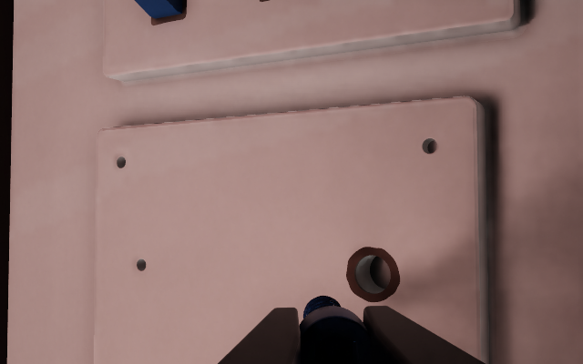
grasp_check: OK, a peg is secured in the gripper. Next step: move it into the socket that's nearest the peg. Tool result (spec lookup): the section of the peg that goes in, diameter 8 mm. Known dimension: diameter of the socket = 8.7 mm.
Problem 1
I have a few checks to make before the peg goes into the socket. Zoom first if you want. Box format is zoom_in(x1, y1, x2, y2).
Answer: zoom_in(190, 104, 450, 364)
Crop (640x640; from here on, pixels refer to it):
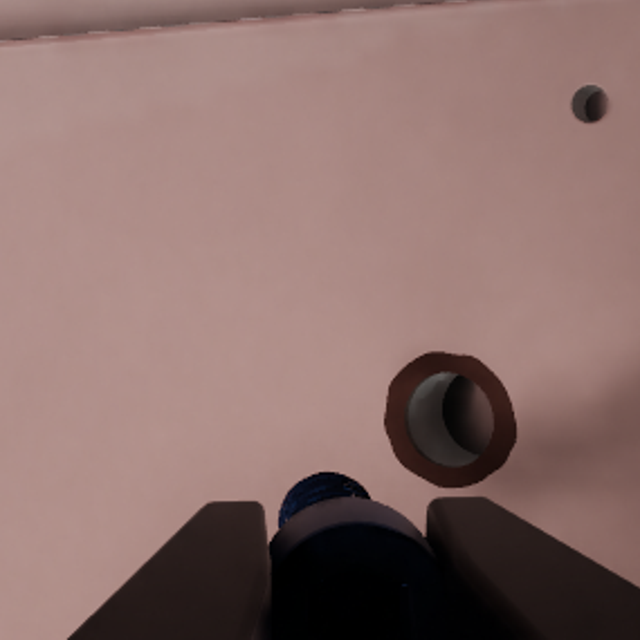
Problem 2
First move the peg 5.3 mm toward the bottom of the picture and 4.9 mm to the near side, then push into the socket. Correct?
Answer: No. That move goes the wrong way. Tilt the peg's back end 12° toward the top of the picture and 27° to the far side, pivoting on its leading end. Shift the peg 5.3 mm toward the top of the picture and 4.9 mm to the near side. Then guide it straight in.
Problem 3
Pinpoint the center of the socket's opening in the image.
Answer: x=448, y=420
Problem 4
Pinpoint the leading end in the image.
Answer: x=326, y=519
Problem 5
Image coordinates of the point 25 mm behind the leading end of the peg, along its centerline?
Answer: x=353, y=605
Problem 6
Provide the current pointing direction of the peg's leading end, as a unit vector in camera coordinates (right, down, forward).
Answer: [-0.02, -0.02, 1.00]
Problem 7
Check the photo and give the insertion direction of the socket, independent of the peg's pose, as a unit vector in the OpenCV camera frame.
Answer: [0.47, 0.04, 0.88]
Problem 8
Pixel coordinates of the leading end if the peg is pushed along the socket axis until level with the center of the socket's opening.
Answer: x=418, y=488
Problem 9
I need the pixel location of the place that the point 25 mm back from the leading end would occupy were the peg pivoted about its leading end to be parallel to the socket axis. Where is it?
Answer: x=170, y=571
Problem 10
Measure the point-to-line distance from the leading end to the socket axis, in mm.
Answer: 7.2 mm
